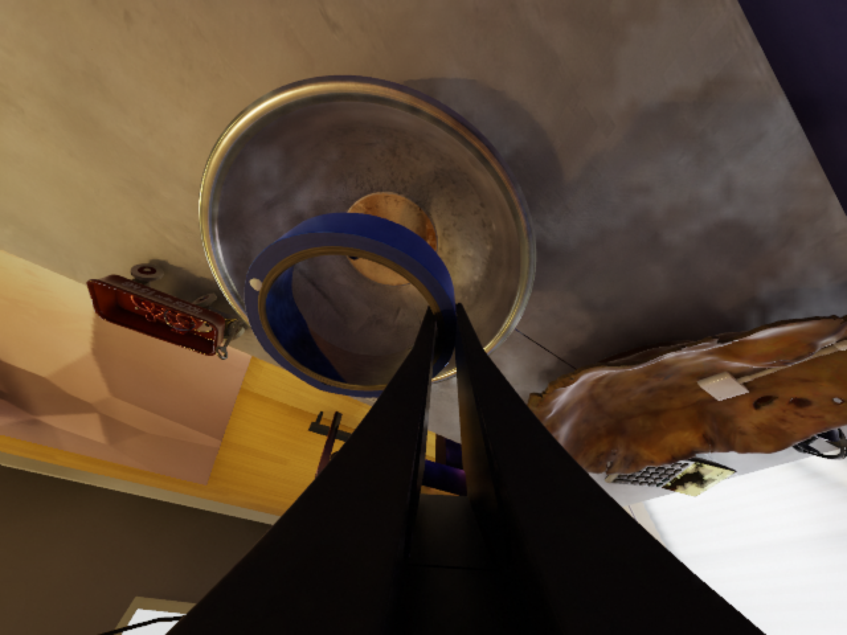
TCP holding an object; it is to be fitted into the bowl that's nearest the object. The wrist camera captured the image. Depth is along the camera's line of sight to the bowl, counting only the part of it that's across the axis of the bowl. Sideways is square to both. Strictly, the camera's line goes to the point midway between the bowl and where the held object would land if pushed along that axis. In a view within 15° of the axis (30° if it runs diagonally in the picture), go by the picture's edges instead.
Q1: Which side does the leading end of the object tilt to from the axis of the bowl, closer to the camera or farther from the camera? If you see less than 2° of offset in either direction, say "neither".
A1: neither
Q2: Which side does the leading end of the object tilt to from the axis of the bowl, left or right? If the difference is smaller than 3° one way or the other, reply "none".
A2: none
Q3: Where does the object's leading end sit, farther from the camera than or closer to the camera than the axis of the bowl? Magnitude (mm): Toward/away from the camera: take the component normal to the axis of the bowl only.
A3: closer, 7 mm
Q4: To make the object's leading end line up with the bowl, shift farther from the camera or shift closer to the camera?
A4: farther
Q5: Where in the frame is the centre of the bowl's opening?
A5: (372, 289)
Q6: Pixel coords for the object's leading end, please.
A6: (364, 305)
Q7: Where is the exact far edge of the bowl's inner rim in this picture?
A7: (337, 376)
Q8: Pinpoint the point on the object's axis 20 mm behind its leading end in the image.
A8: (354, 329)
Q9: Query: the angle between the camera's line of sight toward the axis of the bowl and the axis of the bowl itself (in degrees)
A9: 34°
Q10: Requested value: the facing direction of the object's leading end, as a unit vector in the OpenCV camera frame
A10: [0.05, -0.60, 0.80]
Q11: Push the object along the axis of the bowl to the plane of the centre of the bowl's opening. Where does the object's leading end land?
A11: (374, 280)
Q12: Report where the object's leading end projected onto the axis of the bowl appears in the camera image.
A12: (362, 315)
